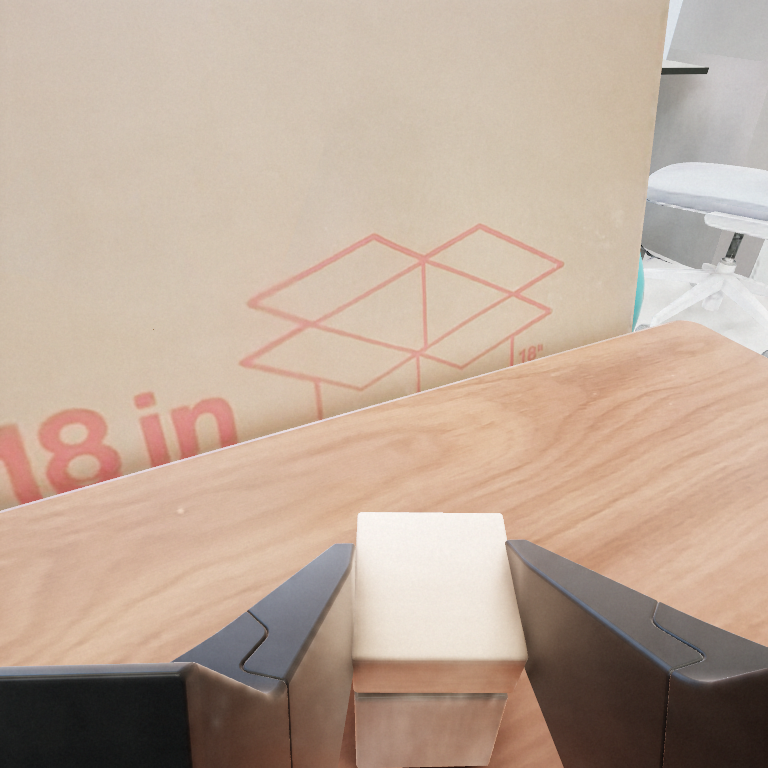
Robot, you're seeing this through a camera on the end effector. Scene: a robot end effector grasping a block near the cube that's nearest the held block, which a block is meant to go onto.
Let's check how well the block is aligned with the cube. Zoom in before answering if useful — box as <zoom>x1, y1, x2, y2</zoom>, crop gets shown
<zoom>290, 488, 570, 768</zoom>
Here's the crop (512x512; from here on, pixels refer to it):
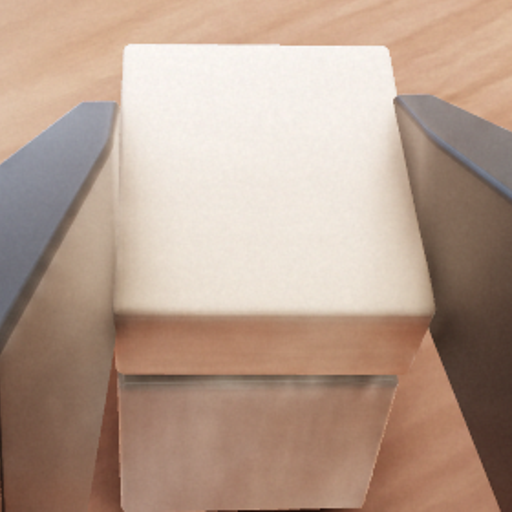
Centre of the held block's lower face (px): [255, 235]
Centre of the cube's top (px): [248, 252]
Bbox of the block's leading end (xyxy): [115, 117, 410, 378]
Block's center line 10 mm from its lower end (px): [260, 190]
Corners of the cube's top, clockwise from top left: [123, 140], [355, 143], [402, 389], [115, 388]
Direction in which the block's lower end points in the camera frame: [0.00, 0.74, 0.67]
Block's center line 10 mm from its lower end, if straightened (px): [263, 179]
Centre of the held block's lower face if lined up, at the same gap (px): [251, 231]
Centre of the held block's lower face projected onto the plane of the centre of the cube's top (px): [252, 256]

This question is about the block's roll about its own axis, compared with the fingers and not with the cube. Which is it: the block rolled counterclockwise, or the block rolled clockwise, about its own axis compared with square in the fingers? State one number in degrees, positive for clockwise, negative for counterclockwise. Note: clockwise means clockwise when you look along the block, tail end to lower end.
2

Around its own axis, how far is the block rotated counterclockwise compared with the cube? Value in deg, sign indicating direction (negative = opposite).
-1

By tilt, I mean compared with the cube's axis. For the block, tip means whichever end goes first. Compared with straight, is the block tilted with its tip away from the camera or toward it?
It's tilted with its tip away from the camera.
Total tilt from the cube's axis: 8°
